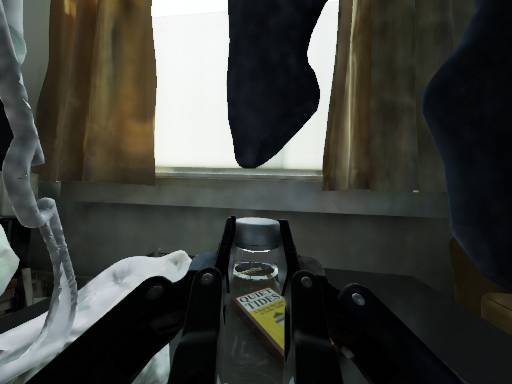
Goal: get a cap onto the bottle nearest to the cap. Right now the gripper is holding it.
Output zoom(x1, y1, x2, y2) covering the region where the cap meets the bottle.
zoom(200, 200, 300, 300)
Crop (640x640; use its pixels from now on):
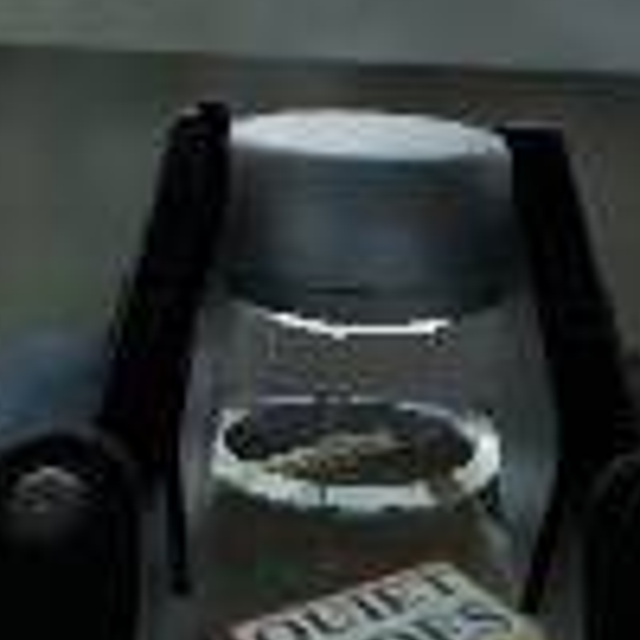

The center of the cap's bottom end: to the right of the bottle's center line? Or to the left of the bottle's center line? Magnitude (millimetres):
0.6 mm right

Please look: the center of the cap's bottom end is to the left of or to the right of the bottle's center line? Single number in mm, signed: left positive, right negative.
-0.6

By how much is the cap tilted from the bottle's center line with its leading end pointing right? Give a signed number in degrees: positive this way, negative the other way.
0

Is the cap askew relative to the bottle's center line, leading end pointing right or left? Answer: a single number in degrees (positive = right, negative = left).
0

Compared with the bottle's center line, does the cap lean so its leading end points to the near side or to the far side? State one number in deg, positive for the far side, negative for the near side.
1

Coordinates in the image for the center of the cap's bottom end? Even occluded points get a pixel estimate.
[361, 277]

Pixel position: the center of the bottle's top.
[355, 295]

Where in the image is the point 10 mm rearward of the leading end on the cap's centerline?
[366, 174]

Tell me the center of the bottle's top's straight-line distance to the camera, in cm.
11.3 cm

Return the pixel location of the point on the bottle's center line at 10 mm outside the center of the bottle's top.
[359, 192]

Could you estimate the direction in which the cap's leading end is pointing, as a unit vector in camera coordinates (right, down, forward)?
[-0.05, 1.00, -0.01]

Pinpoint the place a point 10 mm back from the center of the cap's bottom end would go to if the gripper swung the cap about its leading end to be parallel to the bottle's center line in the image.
[366, 173]

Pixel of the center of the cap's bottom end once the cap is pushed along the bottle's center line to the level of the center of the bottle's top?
[360, 296]

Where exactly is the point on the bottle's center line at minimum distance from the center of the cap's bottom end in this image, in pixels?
[356, 276]
